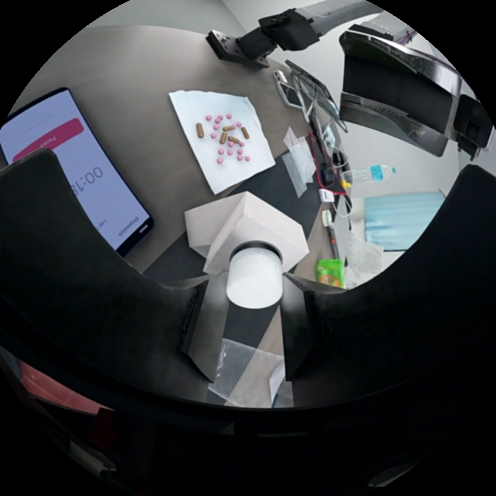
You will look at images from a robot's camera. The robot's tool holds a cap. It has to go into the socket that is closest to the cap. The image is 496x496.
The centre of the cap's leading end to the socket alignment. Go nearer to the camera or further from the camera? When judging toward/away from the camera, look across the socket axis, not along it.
further
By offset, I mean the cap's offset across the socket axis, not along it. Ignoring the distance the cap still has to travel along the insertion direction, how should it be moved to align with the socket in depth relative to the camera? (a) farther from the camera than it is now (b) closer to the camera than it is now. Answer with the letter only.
a
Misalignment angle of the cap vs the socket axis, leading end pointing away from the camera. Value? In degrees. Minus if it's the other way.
-2
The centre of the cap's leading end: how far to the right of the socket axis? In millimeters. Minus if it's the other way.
-0.2
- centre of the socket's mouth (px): (256, 261)
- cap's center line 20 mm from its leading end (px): (254, 293)
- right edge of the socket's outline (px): (280, 262)
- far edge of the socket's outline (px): (255, 278)
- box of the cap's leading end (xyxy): [230, 247, 281, 283]
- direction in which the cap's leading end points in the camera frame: [0.06, -0.66, 0.75]
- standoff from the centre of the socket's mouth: 8.3 mm
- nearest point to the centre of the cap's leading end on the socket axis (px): (255, 270)
